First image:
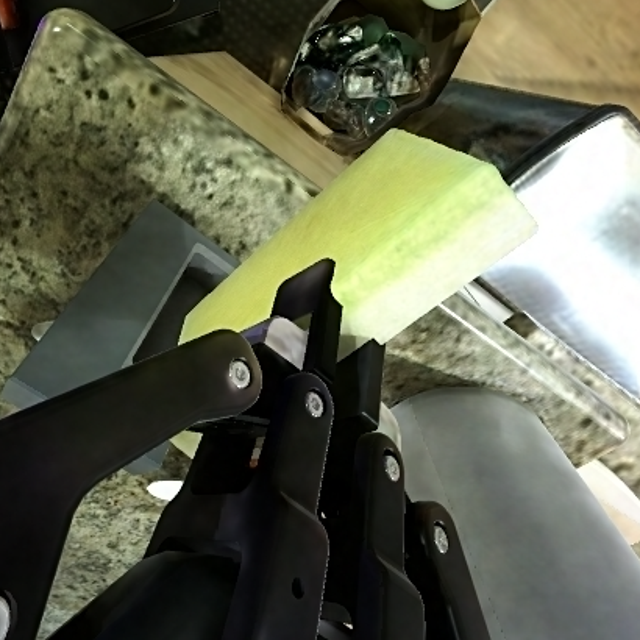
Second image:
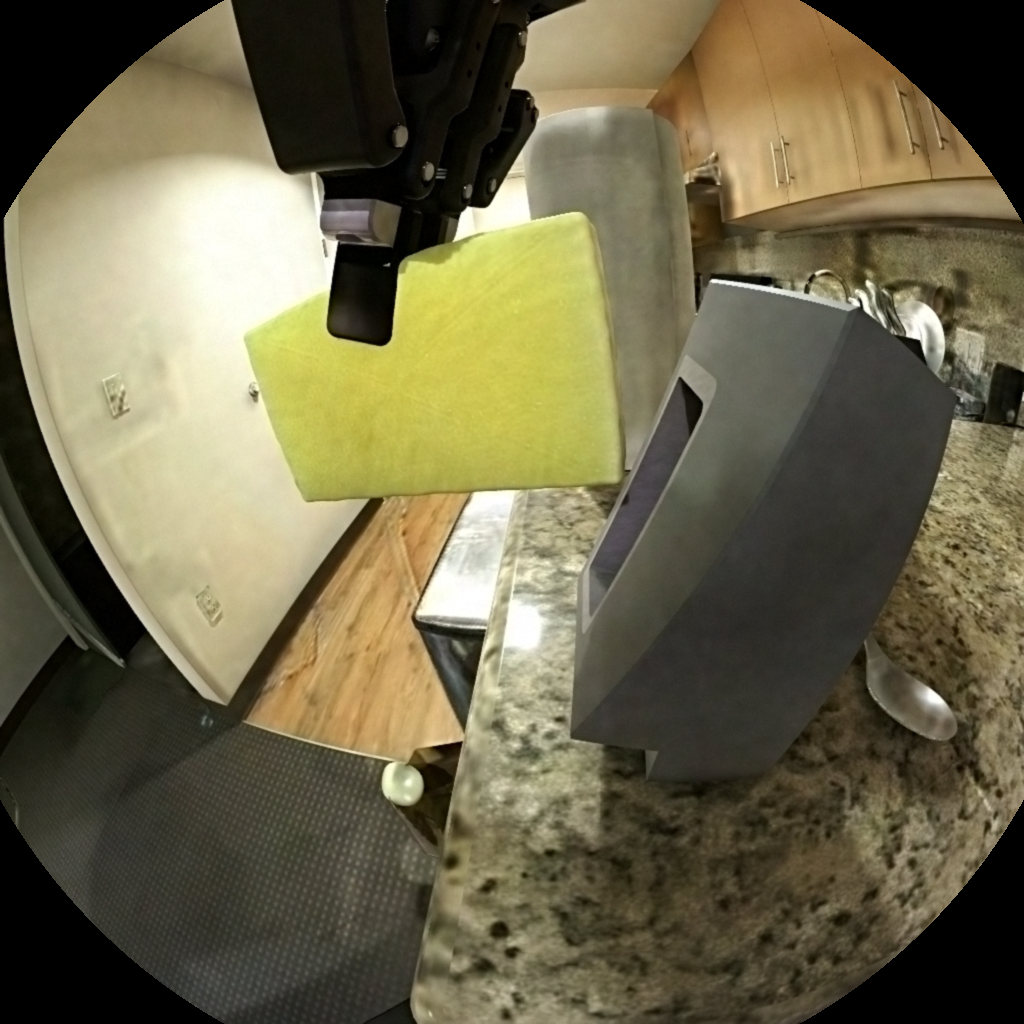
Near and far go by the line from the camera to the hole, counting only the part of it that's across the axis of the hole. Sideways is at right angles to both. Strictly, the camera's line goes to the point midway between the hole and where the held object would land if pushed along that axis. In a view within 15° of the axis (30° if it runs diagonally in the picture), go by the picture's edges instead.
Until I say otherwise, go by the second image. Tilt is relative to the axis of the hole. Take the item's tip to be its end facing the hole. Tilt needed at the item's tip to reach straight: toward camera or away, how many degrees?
Away, 15.9°
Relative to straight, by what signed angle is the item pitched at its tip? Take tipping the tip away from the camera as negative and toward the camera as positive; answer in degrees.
+15.9°
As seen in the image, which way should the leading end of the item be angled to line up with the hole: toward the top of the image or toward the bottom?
bottom
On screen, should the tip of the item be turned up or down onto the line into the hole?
down
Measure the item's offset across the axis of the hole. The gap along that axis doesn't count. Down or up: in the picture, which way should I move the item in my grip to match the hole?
down
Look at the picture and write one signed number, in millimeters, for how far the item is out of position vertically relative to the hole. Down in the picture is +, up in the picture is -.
-38.0 mm
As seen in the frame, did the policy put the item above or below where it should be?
Above
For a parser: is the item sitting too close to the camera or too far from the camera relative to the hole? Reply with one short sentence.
It is too close to the camera.
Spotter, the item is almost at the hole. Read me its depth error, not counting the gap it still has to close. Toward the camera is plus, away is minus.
+3.1 mm
